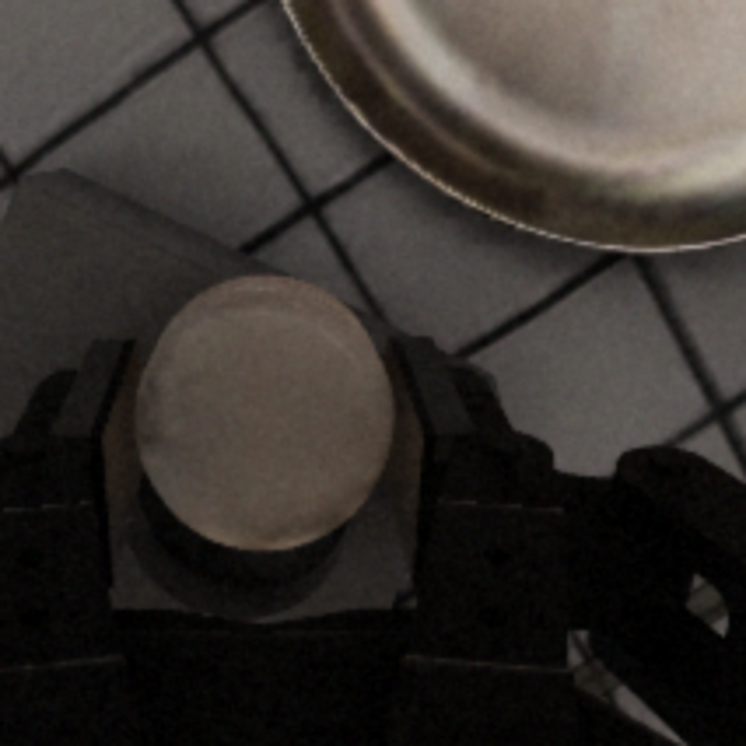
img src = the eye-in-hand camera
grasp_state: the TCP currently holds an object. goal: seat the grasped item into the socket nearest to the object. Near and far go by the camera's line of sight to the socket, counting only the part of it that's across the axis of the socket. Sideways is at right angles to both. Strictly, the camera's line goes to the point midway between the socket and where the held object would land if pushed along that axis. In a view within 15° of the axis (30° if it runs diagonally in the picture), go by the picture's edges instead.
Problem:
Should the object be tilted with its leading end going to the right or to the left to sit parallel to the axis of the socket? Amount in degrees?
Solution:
right, 8°
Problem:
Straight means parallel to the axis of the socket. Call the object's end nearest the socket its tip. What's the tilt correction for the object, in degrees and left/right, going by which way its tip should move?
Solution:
8° right
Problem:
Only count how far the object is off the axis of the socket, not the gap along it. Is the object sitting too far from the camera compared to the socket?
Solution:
No
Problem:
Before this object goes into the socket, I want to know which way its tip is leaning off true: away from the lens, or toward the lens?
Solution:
Away from the lens
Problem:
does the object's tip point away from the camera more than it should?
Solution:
yes
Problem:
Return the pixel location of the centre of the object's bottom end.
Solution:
[263, 395]
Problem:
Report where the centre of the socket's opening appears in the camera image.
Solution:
[231, 511]
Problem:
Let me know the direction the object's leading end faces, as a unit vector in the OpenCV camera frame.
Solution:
[0.06, -0.12, 0.99]
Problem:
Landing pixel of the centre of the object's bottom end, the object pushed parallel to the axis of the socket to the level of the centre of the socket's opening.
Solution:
[271, 382]
